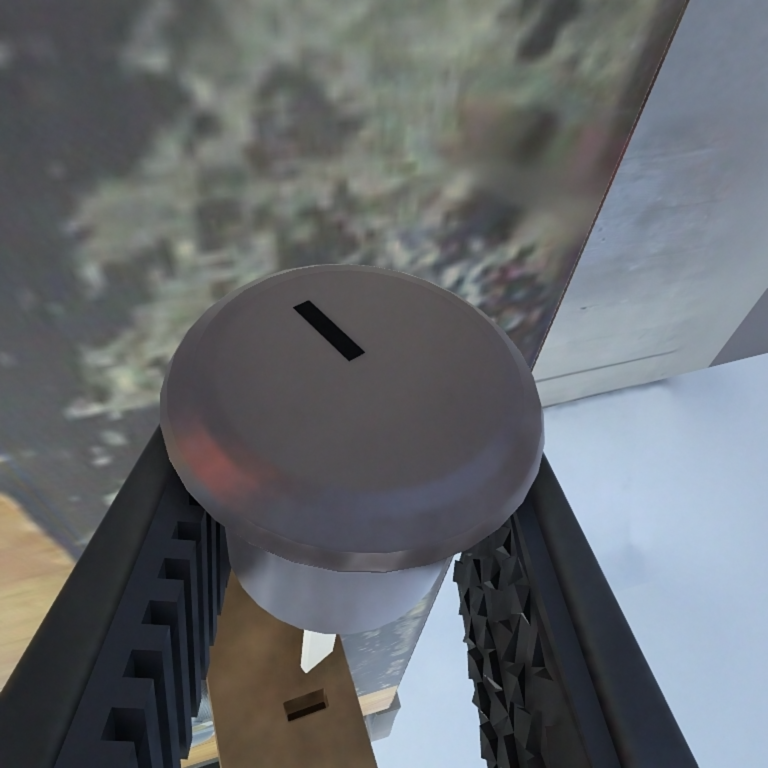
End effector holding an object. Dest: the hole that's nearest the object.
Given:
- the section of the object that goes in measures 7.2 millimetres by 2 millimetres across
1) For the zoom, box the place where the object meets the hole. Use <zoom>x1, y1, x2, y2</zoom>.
<zoom>230, 550, 400, 720</zoom>
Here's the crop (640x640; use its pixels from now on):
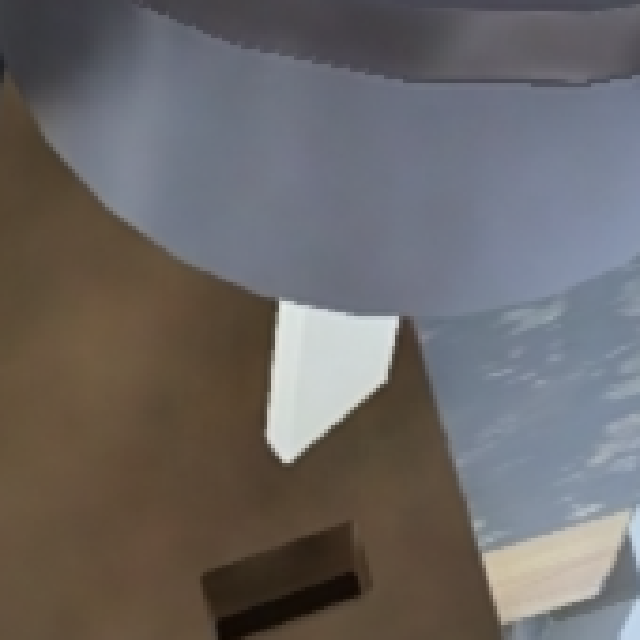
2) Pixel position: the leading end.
(326, 408)
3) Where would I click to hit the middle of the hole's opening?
(286, 582)
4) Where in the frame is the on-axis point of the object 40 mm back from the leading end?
(372, 122)
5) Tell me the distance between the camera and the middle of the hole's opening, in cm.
14.1 cm
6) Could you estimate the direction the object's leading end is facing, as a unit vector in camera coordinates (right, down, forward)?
[-0.13, 0.65, 0.75]
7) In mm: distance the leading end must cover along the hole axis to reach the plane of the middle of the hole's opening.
Can't tell exactly from nearly end-on: roughly 0 to 13 mm. A side view would help.
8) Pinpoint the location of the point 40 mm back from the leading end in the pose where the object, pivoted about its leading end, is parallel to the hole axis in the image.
(318, 189)
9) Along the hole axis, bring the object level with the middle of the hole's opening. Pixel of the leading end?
(327, 422)
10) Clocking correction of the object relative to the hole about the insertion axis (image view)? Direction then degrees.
CW 22 deg
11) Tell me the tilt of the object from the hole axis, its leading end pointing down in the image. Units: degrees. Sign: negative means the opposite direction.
4
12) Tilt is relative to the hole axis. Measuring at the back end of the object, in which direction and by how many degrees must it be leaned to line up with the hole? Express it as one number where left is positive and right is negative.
+3°
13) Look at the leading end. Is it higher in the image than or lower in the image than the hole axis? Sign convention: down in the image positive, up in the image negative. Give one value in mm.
-8
